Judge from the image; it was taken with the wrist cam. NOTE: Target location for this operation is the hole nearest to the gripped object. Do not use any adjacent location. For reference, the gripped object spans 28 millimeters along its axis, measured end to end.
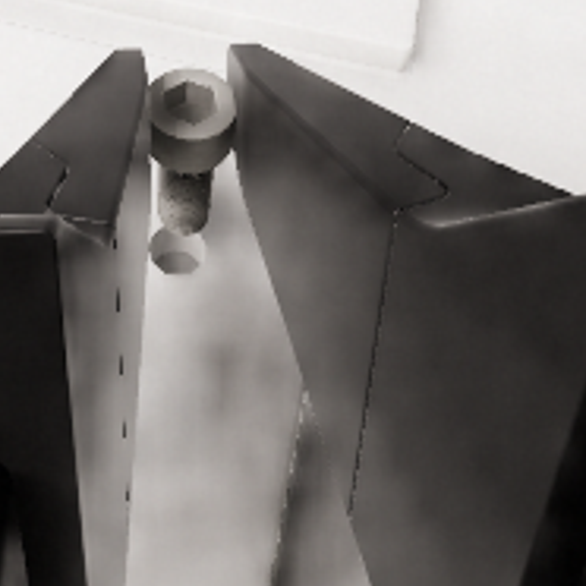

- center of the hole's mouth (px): (177, 248)
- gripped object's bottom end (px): (183, 213)
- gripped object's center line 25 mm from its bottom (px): (189, 116)
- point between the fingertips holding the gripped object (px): (177, 81)
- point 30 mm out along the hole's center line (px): (179, 137)
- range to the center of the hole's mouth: 12.8 cm
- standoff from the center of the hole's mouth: 4.1 mm
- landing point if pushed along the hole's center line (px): (182, 226)
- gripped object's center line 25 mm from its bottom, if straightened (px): (185, 117)
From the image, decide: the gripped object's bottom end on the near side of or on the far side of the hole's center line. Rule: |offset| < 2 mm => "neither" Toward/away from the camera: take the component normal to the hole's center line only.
far side
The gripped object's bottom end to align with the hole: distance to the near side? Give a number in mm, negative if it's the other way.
4.1
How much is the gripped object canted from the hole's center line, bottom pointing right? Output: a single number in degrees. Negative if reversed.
-1.3
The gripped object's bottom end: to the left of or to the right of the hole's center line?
right
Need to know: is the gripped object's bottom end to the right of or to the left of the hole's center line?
right
